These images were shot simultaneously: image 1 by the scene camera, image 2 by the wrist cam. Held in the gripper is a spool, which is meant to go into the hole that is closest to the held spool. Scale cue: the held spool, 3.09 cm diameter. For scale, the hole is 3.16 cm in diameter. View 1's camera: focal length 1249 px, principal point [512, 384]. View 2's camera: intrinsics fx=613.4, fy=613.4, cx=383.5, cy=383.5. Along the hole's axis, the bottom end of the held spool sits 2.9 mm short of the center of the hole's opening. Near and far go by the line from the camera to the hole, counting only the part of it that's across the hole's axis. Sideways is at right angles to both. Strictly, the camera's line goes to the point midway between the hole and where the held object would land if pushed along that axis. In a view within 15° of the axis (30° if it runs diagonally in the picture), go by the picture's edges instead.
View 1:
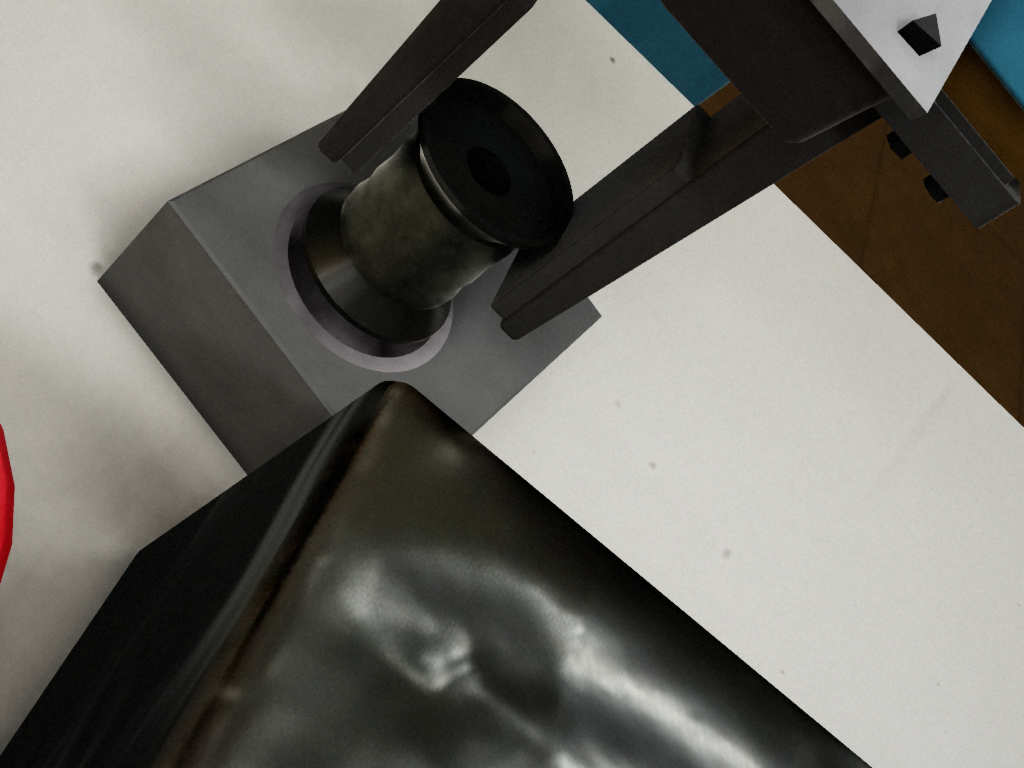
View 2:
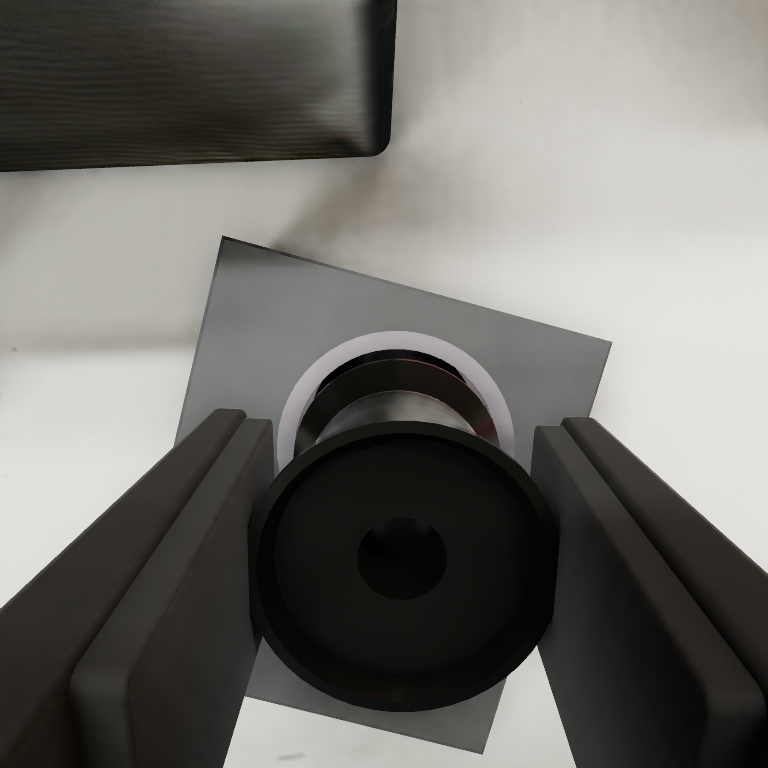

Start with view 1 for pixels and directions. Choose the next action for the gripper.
Tilt the spool's back end 4.8° toward the viewer, pivoting on its leading end. Shift the spool 0.0007 m toward the viewer. Then slide it straight in.

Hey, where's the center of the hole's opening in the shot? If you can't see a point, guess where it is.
[367, 275]

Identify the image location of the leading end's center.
[377, 265]

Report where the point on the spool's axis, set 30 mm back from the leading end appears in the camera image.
[485, 174]

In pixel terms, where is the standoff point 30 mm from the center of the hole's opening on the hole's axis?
[467, 193]

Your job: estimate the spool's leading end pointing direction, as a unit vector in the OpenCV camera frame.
[-0.64, 0.43, 0.64]

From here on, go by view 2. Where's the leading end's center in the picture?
[396, 459]

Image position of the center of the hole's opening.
[396, 450]

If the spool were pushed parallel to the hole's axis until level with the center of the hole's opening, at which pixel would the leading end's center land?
[396, 454]

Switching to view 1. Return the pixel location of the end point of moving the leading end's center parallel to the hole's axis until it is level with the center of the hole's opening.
[369, 272]
